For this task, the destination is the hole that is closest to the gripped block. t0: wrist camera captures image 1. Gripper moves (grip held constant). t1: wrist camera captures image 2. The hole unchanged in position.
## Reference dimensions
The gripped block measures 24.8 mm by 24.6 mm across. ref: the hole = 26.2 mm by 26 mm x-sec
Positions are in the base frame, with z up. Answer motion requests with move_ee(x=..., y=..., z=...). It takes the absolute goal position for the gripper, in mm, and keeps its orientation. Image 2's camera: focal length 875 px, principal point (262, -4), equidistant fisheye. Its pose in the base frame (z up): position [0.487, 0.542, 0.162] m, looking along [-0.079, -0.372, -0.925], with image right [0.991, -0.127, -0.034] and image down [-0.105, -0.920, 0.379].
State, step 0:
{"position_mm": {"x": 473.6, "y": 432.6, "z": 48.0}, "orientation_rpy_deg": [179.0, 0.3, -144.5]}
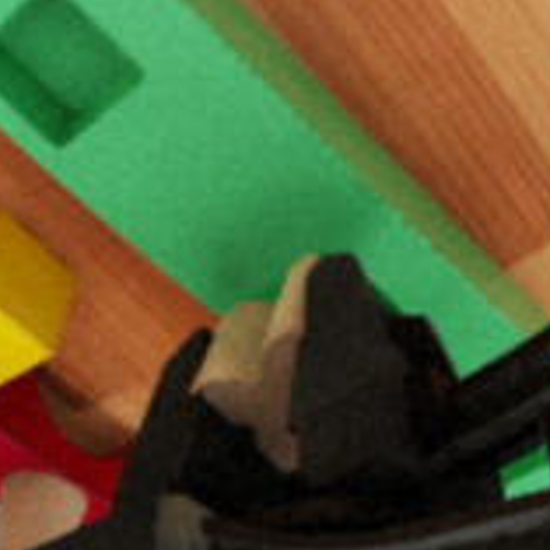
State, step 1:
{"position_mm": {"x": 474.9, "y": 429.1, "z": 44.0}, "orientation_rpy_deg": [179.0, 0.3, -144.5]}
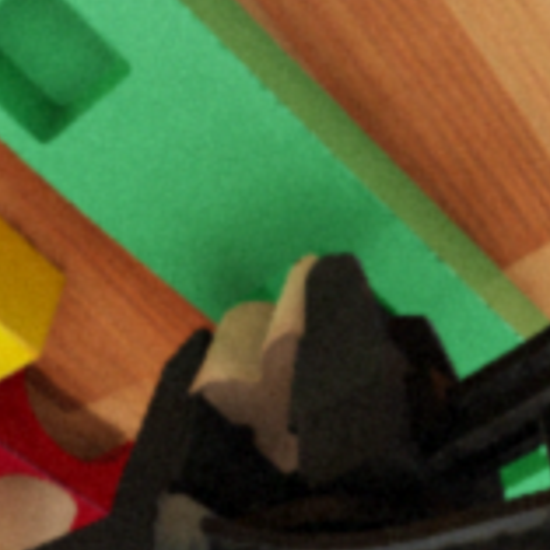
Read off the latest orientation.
[179.0, 0.3, -144.5]
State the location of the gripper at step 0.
{"x": 473.6, "y": 432.6, "z": 48.0}
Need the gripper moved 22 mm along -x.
move_ee(x=452.9, y=429.1, z=44.0)
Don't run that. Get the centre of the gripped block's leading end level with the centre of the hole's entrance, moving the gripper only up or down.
move_ee(x=474.9, y=429.1, z=26.6)
